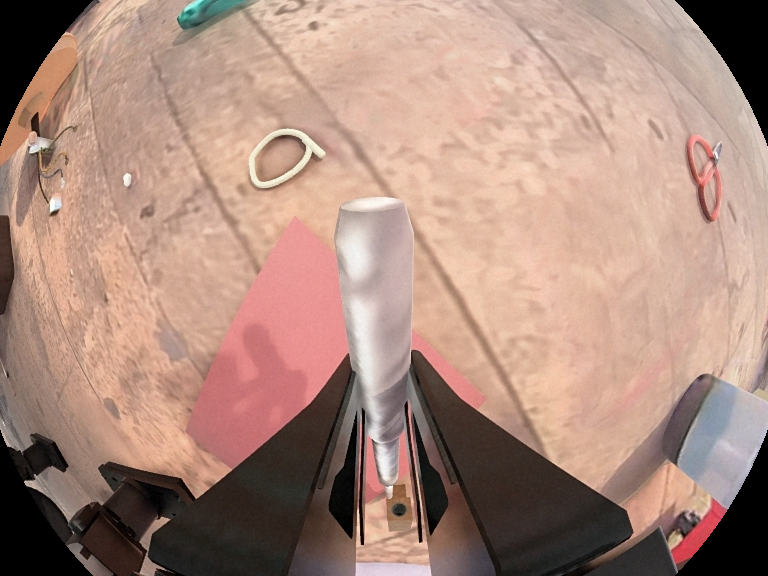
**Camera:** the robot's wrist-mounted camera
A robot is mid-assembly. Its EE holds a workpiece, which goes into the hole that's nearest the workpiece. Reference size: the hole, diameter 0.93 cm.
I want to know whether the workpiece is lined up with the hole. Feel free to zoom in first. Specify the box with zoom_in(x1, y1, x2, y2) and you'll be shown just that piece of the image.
zoom_in(350, 440, 450, 540)
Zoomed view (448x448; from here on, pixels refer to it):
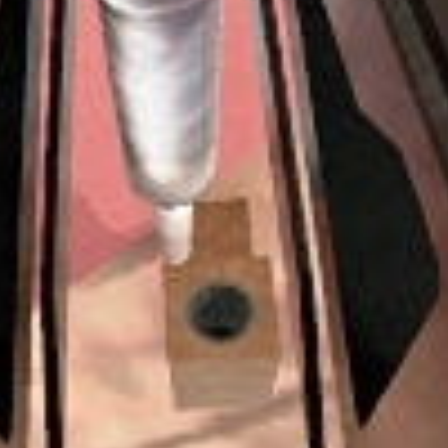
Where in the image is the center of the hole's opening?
[220, 311]
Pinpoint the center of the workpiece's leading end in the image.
[175, 250]
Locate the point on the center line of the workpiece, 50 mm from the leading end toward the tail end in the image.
[167, 124]
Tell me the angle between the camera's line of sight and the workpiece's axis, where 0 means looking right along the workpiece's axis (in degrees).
18 degrees
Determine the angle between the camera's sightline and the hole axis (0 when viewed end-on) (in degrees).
14 degrees
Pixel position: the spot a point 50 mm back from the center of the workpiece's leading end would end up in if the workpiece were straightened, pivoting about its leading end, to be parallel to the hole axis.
[167, 127]
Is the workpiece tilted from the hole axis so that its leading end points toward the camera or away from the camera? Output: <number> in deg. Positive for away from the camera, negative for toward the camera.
0
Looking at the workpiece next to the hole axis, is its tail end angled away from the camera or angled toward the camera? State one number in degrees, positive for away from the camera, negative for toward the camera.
0
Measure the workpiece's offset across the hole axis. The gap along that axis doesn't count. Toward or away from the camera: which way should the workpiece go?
Toward the camera
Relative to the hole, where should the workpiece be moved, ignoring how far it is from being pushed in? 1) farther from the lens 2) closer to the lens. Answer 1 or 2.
2
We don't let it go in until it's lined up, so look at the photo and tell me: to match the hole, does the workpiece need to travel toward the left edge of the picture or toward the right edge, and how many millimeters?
Toward the right edge, 6.3 mm
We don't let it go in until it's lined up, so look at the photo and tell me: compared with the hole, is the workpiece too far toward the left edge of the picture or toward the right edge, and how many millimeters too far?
Toward the left edge, 6.3 mm
